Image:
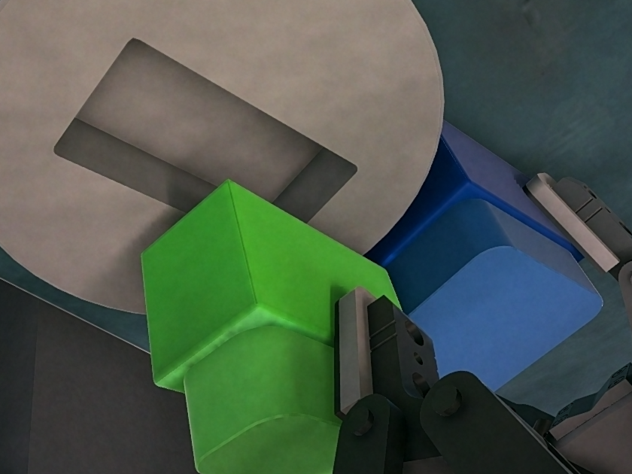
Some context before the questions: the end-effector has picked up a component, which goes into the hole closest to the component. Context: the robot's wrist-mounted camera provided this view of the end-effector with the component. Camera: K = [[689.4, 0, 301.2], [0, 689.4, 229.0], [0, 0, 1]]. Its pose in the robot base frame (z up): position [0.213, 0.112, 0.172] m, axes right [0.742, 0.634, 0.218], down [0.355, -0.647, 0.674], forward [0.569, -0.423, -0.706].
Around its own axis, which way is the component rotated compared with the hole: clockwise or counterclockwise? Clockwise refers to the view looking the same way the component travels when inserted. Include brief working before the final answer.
Across its leading end, its midline runs from (231, 294) to (317, 227)
Matched to the hole, that would run from (236, 295) to (313, 225)
So it's rolled about 6° clockwise
=> clockwise
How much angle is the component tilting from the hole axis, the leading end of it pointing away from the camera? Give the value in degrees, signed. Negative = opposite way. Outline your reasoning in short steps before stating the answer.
Leading end at (273, 262)
50 mm back along its center line: (318, 435)
If it were straight, that would be at (316, 425)
The difference has a component of 11.4 px away from the camera
At about 2.3 px/mm, that's 11.4 / 2.3 = 5.0 mm
Its back end leans asin(5.0 / 50) = 6° that way, so its leading end points towards the camera
=> -6
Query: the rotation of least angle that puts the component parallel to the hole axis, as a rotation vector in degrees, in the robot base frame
[-4, -4, 0]
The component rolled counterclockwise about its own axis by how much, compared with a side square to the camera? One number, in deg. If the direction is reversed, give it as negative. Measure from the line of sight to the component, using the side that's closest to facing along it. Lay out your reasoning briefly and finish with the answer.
Across its leading end, its midline runs from (231, 294) to (317, 227)
Square to the camera, that would run from (213, 277) to (331, 246)
So it's rolled about 35° counterclockwise
=> 35
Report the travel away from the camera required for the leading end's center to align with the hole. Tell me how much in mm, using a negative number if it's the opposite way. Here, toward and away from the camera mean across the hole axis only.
-33.1
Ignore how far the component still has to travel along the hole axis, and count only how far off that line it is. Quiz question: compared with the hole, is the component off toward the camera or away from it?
Away from it
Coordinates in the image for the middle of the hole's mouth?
(216, 161)
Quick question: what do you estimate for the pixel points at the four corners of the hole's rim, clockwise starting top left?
(131, 34), (360, 168), (277, 253), (49, 153)
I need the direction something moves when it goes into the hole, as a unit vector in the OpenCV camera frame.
[-0.22, -0.67, 0.71]
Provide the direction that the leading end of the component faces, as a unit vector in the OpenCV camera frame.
[-0.23, -0.74, 0.63]
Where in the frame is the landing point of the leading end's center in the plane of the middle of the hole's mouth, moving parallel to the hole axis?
(269, 247)
